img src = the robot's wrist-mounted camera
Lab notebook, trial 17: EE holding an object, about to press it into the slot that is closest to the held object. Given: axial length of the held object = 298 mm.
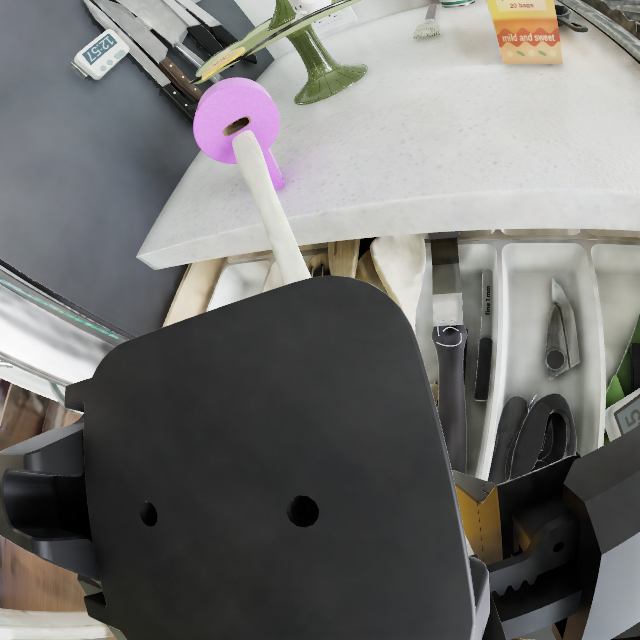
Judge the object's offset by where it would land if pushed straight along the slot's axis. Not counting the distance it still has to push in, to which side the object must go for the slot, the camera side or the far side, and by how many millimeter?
To the camera side, 3.6 mm.
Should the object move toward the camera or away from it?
toward
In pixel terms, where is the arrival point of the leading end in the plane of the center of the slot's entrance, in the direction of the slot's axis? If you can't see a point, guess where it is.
(240, 129)
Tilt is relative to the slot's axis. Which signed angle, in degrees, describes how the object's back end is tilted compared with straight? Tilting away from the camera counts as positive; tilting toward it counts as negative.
+14.2°
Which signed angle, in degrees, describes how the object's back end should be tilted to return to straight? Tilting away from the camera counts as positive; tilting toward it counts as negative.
-14.2°
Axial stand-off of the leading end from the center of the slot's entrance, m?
Unclear from this far: roughly 0.0000 to 0.0270 m. A closer look would settle it.
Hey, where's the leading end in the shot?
(241, 134)
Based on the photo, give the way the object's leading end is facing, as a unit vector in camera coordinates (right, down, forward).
[-0.34, -0.87, 0.35]
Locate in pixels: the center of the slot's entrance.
(236, 126)
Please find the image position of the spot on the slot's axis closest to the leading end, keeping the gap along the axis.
(237, 131)
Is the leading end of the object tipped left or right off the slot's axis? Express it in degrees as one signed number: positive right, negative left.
-5.2
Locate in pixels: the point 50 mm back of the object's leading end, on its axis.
(254, 171)
